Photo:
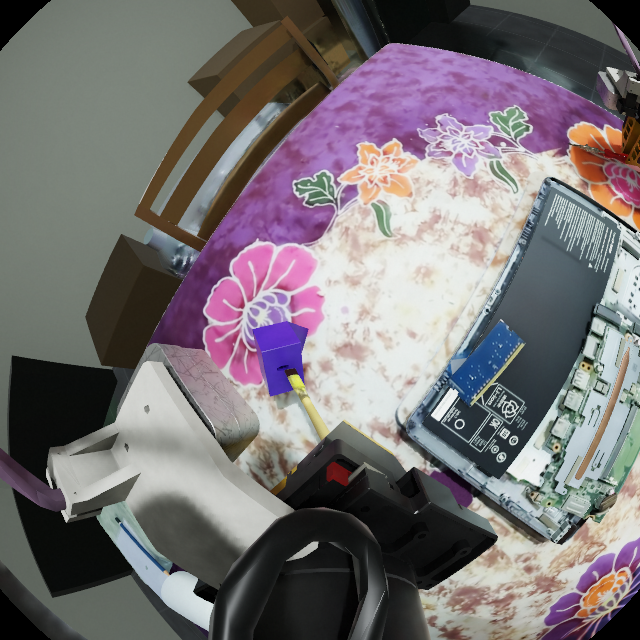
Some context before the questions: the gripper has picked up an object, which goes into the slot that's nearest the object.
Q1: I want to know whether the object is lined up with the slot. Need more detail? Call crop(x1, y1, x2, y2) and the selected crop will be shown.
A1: crop(240, 320, 340, 420)
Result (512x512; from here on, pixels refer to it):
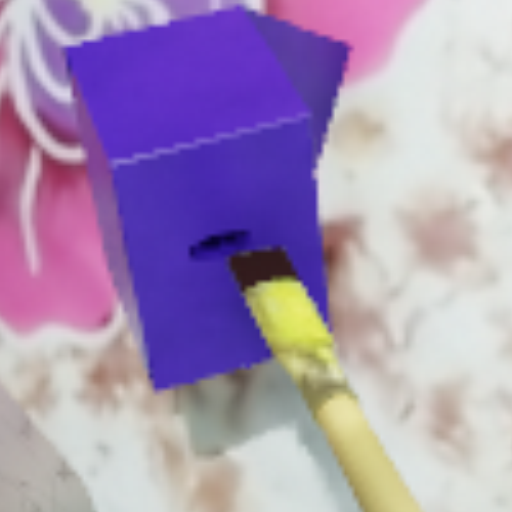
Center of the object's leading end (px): [254, 254]
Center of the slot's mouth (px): [220, 245]
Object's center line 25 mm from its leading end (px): [302, 346]
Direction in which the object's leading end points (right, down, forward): [-0.37, -0.42, 0.82]
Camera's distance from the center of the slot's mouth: 24.9 cm
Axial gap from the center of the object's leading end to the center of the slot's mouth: 4.2 mm
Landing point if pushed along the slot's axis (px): [247, 240]
